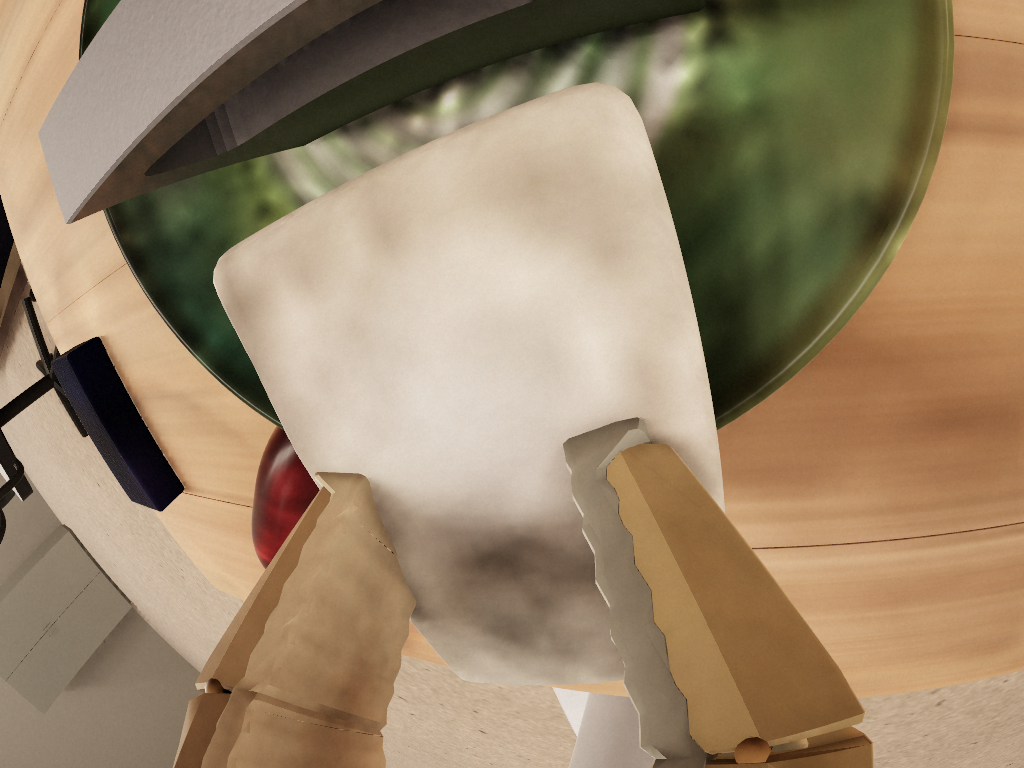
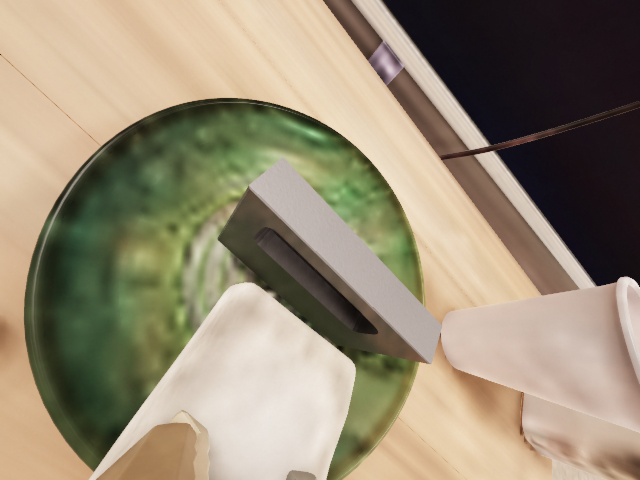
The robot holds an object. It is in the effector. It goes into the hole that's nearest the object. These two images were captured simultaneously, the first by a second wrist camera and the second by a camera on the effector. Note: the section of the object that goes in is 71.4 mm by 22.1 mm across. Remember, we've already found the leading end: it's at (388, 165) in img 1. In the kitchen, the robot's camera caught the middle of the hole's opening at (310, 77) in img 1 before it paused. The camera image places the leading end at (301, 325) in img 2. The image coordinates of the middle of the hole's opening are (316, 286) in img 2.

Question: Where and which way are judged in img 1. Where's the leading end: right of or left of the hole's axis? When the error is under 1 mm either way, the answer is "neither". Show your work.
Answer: Leading end at (388, 165), hole at (310, 77)
Gap along the axis ≈ 17.3 mm
Pushed straight in, it lands at (353, 60)
Its miss has a component of 45.5 px right
Scale that way ≈ 6.87 px/mm
Offset = 45.5 / 6.87 = 6.6 mm
Final answer: Right

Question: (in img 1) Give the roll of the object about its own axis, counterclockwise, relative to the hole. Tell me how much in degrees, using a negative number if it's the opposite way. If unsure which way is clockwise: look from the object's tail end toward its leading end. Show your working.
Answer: Across its leading end, its midline runs from (240, 246) to (609, 79)
Matched to the hole, that would run from (257, 240) to (605, 74)
So it's rolled about 8° clockwise
Final answer: -8

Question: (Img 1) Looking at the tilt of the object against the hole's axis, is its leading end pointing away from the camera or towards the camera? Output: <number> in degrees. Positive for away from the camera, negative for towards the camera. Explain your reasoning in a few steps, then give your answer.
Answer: If it were straight, the object would be seen about 88° from end-on
It's seen about 81° from end-on
Its tail end leans 88 - 81 = 7° towards the camera, so its leading end points away from the camera
Final answer: 7

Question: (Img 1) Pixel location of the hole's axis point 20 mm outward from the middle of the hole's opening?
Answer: (352, 197)

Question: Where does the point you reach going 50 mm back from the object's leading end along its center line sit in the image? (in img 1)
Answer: (503, 453)

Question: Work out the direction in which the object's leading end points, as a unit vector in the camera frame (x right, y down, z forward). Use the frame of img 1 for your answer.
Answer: [-0.34, -0.88, -0.34]

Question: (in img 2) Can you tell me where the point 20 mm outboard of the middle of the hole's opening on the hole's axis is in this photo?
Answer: (292, 323)

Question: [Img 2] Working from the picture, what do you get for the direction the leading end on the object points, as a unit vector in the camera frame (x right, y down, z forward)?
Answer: [0.41, -0.72, 0.56]

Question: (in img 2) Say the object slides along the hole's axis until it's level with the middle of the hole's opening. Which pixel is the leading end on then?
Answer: (321, 294)

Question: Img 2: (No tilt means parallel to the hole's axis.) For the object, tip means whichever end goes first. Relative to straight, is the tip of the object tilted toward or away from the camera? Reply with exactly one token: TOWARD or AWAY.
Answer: AWAY

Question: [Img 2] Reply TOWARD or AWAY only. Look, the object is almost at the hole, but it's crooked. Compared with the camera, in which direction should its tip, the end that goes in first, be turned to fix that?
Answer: TOWARD
